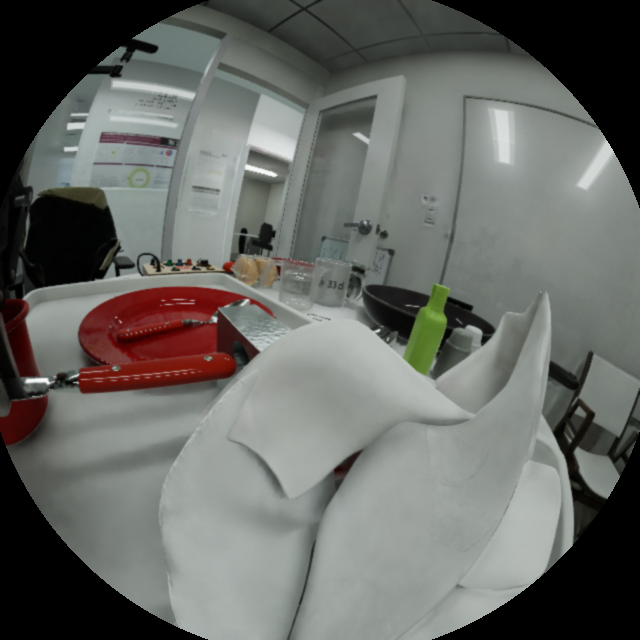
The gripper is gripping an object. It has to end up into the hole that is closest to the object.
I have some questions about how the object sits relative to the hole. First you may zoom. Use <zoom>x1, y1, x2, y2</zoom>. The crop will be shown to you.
<zoom>100, 250, 290, 440</zoom>
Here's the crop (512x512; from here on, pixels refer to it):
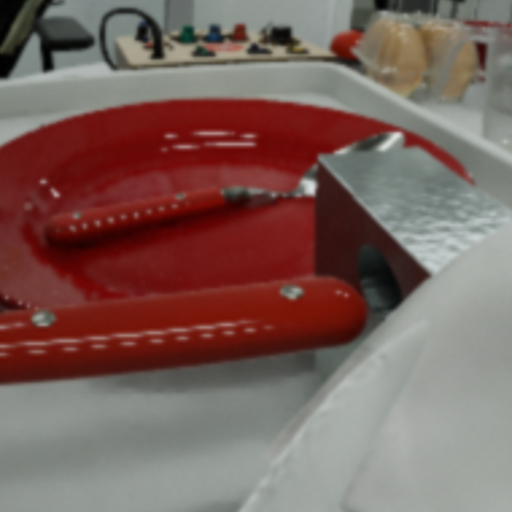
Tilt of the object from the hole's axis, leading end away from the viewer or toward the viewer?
Away
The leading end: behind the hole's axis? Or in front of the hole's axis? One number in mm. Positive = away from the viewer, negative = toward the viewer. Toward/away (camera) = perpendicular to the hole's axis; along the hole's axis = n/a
-1.5
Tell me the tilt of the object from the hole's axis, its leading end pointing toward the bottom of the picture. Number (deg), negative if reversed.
4
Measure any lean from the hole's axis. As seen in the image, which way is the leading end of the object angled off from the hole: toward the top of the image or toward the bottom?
bottom
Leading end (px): (363, 305)
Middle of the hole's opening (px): (379, 285)
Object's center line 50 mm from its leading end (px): (132, 335)
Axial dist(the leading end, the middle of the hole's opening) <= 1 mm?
No
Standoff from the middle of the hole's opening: 5.3 mm
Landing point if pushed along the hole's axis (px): (385, 301)
